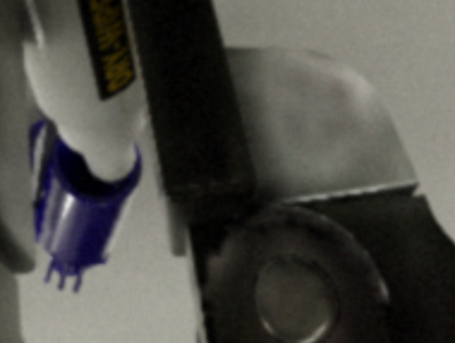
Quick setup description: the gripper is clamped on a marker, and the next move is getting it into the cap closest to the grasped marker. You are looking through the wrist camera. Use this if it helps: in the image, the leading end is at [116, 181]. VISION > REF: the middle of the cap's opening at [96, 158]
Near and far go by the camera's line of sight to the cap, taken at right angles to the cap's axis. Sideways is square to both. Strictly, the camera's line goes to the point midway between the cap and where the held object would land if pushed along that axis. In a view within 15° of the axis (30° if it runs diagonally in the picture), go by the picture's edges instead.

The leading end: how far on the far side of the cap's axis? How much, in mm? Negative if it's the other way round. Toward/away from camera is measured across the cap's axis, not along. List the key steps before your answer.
Leading end at [116, 181], cap at [96, 158]
Gap along the axis ≈ 8.4 mm
Pushed straight in, it lands at [107, 205]
Its miss has a component of 39.5 px to the near side
Scale that way ≈ 5.77 px/mm
Offset = 39.5 / 5.77 = 6.8 mm
So: -6.8
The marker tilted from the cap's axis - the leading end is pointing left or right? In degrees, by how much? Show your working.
Leading end at [116, 181]
30 mm back along its center line: [90, 70]
If it were straight, that would be at [155, 71]
The difference has a component of 61.9 px left
At about 7.98 px/mm, that's 61.9 / 7.98 = 7.8 mm
Its back end leans asin(7.8 / 30) = 15° that way, so its leading end points right
So: right, 15°
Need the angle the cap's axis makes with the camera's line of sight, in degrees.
29°
